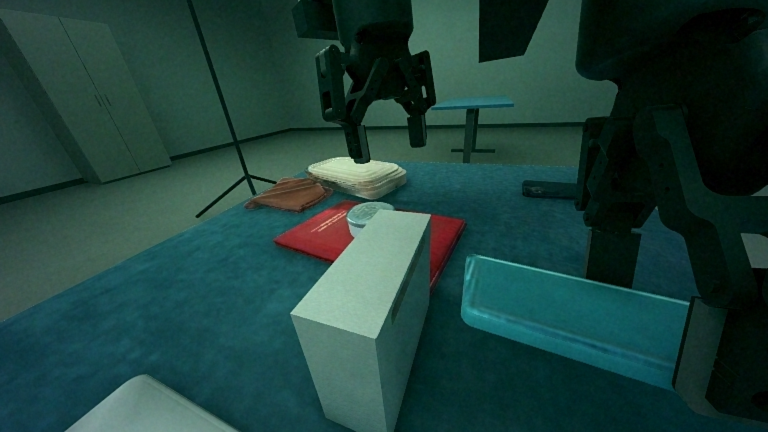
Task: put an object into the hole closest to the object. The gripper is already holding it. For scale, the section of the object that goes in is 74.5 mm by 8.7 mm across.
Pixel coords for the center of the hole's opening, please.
(411, 270)
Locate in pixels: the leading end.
(463, 280)
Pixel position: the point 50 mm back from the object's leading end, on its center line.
(563, 304)
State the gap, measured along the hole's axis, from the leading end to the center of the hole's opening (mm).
30.3 mm
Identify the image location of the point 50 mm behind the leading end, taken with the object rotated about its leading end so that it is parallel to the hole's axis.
(567, 300)
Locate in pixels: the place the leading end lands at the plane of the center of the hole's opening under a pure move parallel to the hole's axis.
(411, 271)
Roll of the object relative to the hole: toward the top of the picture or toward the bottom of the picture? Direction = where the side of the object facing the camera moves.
up
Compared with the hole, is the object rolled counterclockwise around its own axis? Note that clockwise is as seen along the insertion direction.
no
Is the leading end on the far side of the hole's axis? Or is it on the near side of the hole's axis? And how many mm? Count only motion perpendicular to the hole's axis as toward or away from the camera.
Unclear from this view: somewhere between 8.0 mm to the near side and 4.0 mm to the far side. A closer look or another angle would help.
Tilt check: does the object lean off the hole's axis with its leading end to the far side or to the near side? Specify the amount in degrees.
near side, 4 degrees
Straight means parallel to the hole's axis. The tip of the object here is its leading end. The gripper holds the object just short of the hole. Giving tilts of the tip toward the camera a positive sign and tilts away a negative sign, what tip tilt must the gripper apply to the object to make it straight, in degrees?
-4°
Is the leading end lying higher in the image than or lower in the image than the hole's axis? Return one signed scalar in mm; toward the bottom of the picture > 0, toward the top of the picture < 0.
0.1
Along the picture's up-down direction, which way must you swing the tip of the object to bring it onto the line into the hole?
Downward
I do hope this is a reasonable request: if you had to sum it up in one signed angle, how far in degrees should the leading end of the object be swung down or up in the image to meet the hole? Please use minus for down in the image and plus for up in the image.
-3°
